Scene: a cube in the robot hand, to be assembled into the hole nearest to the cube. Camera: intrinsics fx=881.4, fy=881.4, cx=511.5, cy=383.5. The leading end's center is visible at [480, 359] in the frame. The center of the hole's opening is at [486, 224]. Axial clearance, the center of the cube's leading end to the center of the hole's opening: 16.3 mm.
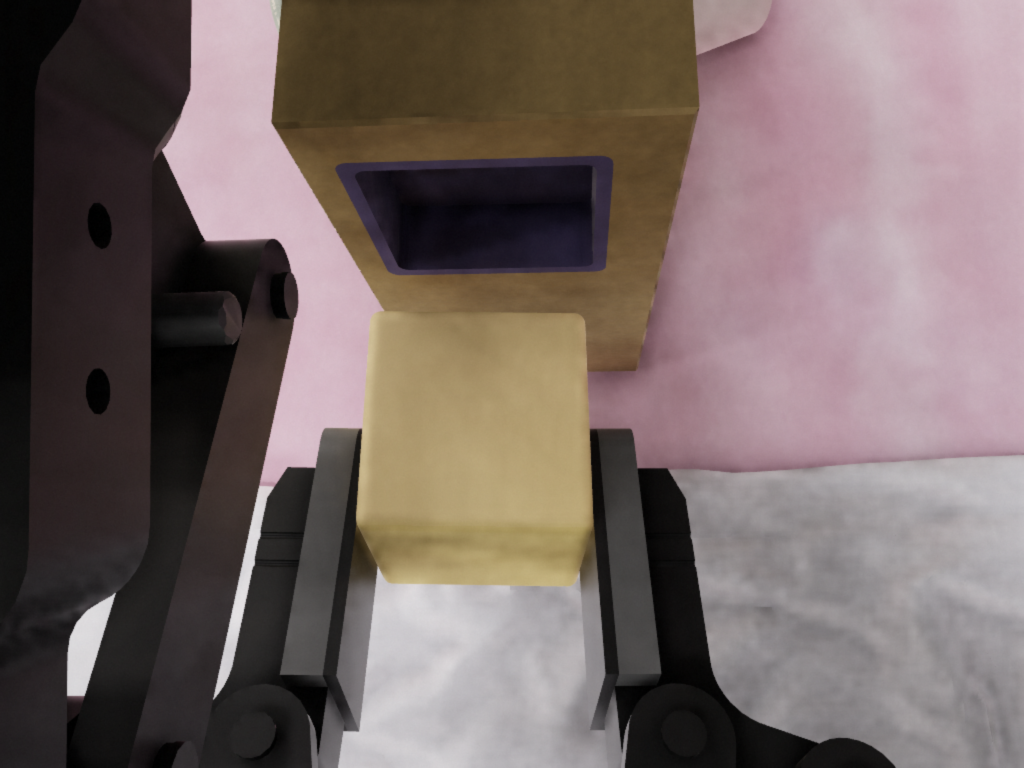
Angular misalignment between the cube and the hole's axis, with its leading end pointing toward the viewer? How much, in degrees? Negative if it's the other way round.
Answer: -10.2
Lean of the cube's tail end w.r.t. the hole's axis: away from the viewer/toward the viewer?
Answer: Toward
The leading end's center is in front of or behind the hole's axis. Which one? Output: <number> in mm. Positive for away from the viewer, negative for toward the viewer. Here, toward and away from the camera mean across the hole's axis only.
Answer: 16
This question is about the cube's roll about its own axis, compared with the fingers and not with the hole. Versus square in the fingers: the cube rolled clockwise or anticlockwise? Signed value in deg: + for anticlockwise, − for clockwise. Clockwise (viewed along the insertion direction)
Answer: 0.2
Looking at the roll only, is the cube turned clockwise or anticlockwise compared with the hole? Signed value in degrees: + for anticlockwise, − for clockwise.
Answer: -4.6
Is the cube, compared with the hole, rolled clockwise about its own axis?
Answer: Yes
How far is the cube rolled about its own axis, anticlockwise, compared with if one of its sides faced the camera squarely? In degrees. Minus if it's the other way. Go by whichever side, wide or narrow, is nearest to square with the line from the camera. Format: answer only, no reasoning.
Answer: 1.7
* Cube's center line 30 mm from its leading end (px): [477, 541]
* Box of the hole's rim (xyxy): [352, 163, 597, 271]
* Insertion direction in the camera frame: [0.00, -0.96, 0.27]
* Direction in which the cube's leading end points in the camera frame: [0.00, -0.90, 0.44]
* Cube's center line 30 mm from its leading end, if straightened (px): [477, 548]
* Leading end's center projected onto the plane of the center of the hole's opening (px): [481, 265]
